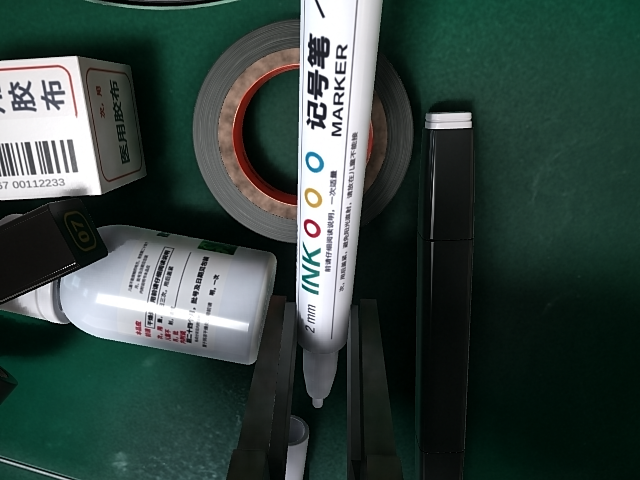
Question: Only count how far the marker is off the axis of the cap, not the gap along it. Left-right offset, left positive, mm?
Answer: -9 mm
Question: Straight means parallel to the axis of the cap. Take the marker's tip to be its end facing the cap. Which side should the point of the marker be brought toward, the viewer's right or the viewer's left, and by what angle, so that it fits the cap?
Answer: The viewer's left, 3°
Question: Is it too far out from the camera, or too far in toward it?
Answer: Too far in toward the camera, 5 mm.
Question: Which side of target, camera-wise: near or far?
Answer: Near.
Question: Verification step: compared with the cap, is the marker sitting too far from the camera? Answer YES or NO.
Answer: NO
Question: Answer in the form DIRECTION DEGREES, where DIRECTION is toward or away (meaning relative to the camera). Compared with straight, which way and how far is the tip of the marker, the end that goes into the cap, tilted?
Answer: away 12
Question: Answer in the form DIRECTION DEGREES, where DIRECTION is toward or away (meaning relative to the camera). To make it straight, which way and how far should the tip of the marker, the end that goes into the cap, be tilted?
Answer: toward 12
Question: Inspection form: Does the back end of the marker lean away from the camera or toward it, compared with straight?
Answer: The back end leans 12° toward the camera.
